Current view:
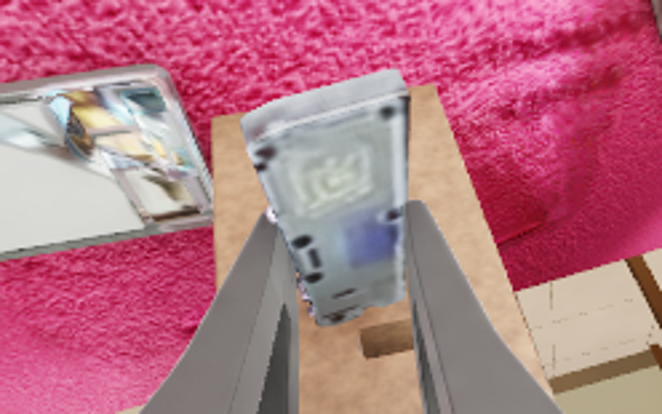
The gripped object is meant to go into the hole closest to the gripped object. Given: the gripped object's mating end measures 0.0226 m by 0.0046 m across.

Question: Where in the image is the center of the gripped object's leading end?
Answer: (360, 308)
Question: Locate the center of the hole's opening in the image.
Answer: (408, 334)
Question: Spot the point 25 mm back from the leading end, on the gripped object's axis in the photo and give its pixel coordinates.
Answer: (350, 256)
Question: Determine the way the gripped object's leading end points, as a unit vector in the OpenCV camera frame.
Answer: [0.00, 0.49, 0.87]
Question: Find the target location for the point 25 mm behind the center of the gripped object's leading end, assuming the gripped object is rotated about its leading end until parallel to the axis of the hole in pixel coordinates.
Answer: (350, 244)
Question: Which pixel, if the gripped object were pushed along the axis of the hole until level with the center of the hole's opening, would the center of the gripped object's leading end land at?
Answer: (365, 341)
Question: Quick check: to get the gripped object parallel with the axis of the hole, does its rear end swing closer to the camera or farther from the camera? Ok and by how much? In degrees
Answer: 6 degrees farther
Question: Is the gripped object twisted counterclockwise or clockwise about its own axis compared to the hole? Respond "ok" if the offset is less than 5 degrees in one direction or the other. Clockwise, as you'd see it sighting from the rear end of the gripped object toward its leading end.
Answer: Counterclockwise
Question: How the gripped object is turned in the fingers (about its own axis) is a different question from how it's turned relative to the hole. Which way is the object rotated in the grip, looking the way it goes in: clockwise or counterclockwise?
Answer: counterclockwise
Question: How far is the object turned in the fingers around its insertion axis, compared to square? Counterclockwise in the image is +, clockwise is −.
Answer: 15°
